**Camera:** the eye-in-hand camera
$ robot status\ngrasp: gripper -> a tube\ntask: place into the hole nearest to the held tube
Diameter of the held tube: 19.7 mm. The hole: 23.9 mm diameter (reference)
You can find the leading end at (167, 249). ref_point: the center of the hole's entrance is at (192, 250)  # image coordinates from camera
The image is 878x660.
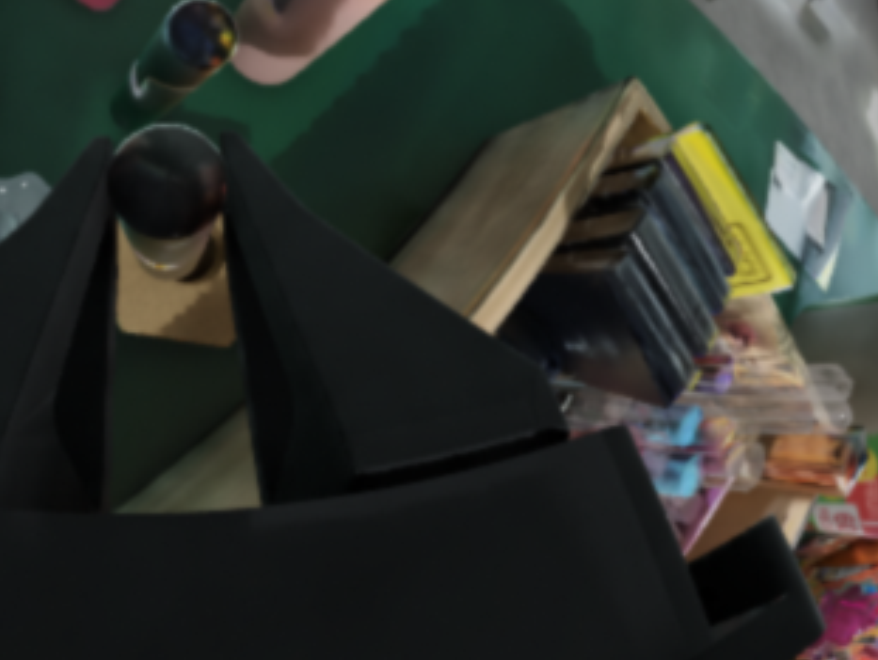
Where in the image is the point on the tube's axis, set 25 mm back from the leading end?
(167, 238)
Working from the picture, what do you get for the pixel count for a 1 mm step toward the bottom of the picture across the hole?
2.9
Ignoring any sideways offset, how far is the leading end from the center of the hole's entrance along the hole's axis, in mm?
Unclear when looking along the axis: about 9 to 32 mm. A look from the side would help.
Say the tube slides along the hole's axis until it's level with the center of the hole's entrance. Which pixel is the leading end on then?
(158, 250)
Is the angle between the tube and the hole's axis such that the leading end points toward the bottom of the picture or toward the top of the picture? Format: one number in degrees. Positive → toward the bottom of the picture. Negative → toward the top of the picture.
6
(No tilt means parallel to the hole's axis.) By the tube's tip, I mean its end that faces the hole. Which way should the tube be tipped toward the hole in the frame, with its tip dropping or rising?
rising
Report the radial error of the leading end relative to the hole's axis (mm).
11.8
